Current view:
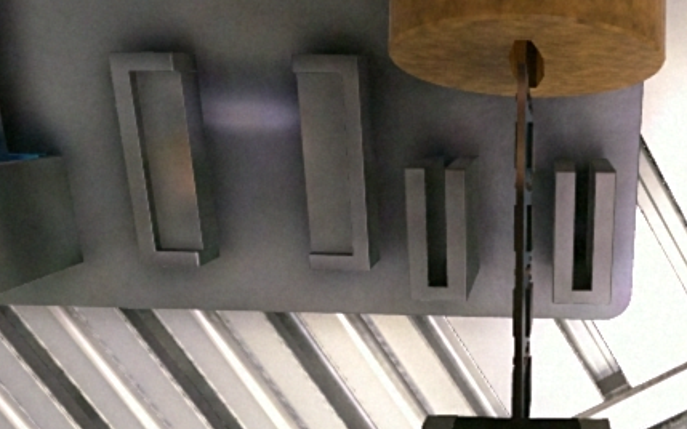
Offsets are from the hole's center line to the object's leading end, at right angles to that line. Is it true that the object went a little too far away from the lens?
No

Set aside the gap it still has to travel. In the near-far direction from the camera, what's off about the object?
It's too near the camera.
